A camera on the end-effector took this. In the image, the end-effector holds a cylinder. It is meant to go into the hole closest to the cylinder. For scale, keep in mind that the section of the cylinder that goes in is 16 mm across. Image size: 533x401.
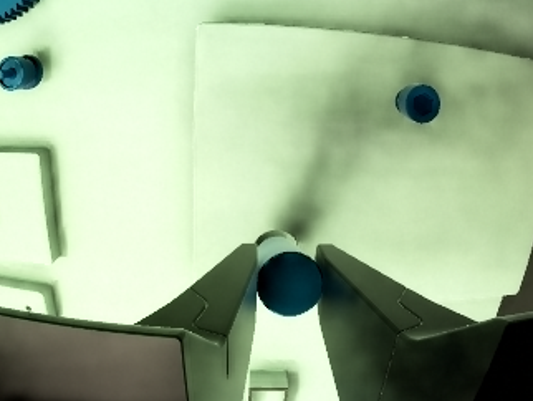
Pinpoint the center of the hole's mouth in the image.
(275, 250)
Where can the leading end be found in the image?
(277, 258)
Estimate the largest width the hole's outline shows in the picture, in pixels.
45 px
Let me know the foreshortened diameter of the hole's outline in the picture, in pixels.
40 px
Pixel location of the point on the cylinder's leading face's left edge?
(254, 261)
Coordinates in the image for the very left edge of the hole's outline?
(253, 253)
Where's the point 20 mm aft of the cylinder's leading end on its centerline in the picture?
(281, 266)
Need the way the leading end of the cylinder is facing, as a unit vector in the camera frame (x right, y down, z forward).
[0.01, 0.09, 1.00]
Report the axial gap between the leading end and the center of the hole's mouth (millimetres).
9 mm
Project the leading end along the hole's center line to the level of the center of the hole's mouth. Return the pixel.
(276, 248)
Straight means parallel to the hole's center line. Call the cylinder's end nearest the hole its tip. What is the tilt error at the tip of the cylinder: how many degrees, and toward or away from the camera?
20° away from the camera
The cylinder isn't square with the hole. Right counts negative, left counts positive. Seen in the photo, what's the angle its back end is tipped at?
-3°
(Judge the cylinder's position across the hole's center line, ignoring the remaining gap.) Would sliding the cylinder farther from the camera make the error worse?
No
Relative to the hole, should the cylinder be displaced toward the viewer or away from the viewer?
Away from the viewer
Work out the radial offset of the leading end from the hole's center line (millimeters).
1 mm
